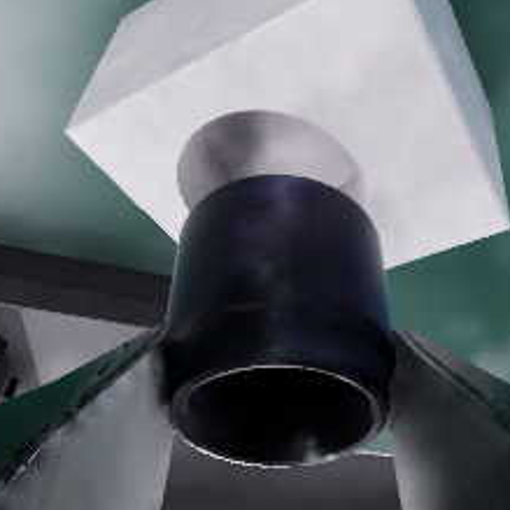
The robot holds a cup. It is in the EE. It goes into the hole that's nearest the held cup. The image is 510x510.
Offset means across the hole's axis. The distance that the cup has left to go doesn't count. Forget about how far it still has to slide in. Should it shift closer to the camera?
No

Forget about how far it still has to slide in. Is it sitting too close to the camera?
Yes
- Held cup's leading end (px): (282,252)
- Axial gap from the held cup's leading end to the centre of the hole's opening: 19.6 mm
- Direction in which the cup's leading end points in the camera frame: [-0.06, -0.80, 0.60]
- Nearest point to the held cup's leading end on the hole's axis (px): (261,263)

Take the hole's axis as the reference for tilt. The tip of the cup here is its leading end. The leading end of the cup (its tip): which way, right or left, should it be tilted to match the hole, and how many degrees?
Right, 6°

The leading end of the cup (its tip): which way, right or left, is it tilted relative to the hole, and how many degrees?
Left, 6°
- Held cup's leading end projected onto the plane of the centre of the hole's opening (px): (291,183)
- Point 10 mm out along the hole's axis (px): (267,228)
